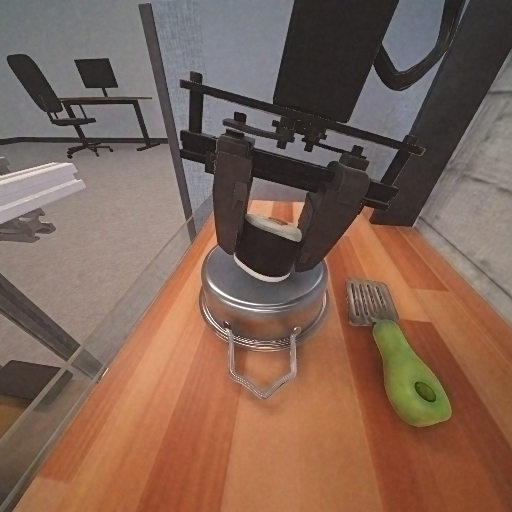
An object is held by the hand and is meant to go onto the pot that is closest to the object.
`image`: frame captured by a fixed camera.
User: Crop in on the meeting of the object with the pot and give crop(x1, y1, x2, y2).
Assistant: crop(90, 180, 380, 470)
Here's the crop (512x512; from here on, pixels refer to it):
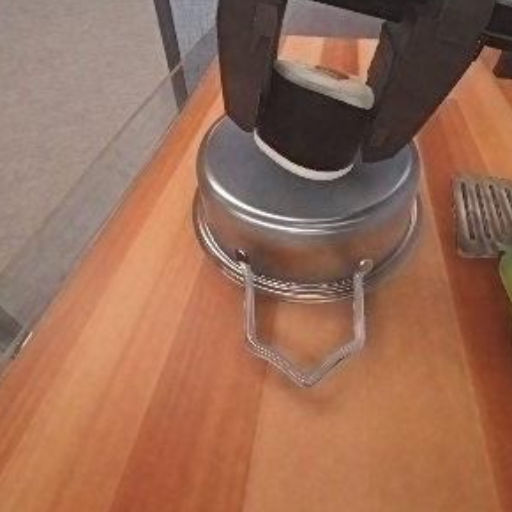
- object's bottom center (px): [303, 149]
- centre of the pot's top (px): [307, 139]
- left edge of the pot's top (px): [202, 138]
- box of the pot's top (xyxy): [200, 86, 416, 226]
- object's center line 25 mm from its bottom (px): [324, 79]
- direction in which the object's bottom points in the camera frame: [-0.25, 0.89, 0.39]
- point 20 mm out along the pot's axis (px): [308, 95]
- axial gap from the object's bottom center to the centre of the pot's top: 8.9 mm

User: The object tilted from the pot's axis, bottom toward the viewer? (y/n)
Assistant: yes

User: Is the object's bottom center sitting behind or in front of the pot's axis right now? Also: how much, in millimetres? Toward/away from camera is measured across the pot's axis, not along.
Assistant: in front, 16.2 mm

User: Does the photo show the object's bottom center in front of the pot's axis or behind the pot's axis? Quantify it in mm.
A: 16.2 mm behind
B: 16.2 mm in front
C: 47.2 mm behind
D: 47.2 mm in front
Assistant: B

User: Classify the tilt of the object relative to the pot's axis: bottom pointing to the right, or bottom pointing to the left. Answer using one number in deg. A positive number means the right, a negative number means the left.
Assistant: -14

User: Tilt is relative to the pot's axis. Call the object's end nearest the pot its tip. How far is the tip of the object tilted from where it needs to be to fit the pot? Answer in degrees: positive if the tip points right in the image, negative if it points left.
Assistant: -14°
